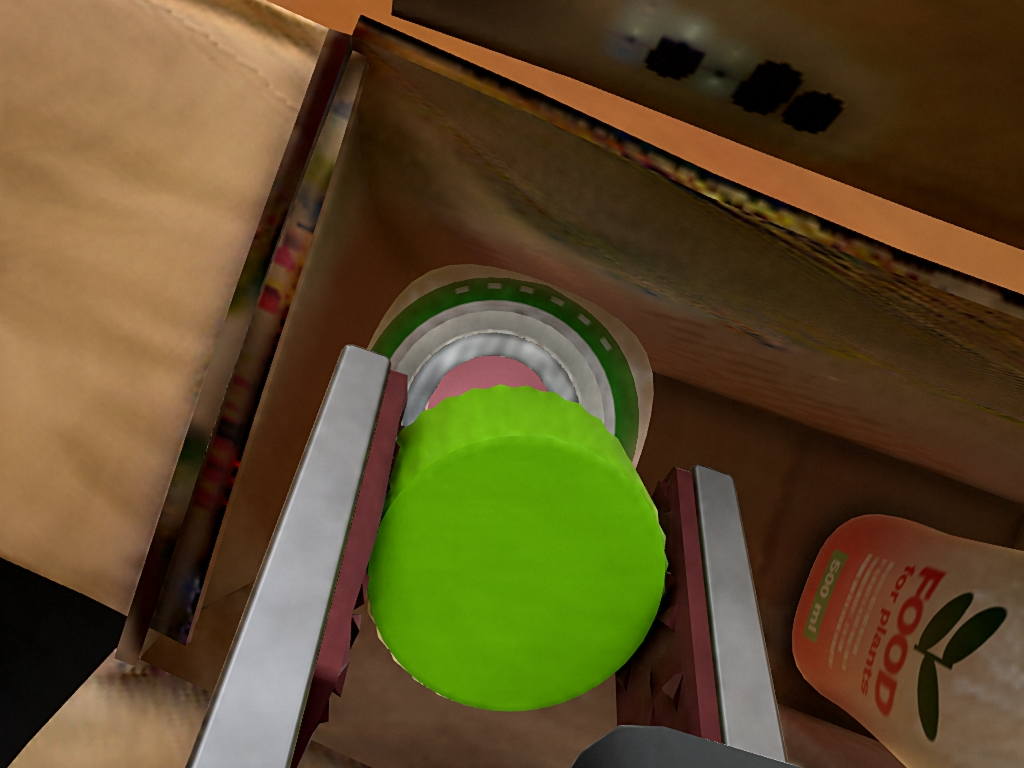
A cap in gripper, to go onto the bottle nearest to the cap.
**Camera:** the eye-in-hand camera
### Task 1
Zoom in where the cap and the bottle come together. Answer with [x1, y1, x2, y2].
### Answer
[240, 198, 810, 768]
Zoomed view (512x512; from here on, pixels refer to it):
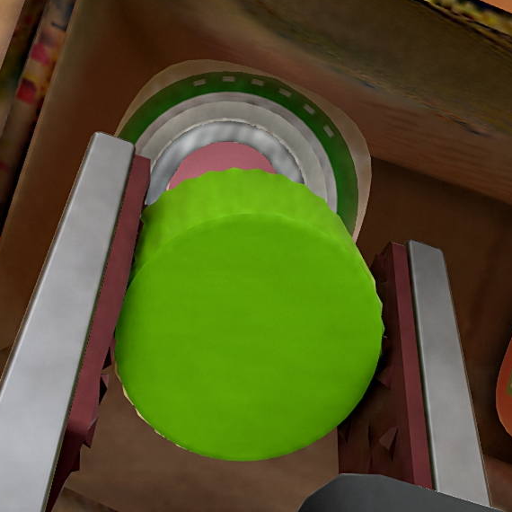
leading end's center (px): [237, 287]
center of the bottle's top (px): [226, 200]
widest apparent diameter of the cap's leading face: 249 px
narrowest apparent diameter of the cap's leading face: 230 px
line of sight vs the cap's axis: 22°
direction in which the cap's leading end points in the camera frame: [-0.09, -0.25, 0.96]
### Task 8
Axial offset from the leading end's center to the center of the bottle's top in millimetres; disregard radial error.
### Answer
Can't tell exactly when looking along the axis: roughly 14 to 30 mm. A look from the side would settle it.
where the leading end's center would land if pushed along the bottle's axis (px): [238, 270]
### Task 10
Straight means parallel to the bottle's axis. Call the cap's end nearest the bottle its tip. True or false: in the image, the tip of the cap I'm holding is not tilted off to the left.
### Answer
False
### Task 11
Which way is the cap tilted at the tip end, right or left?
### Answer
Left
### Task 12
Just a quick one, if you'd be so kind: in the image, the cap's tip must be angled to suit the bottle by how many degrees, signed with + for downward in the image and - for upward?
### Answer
+16°
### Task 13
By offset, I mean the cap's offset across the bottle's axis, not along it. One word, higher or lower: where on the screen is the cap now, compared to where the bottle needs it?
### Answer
lower
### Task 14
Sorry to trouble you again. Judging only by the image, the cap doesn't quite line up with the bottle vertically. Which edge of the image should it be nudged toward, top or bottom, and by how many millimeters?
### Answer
Top, 10.9 mm
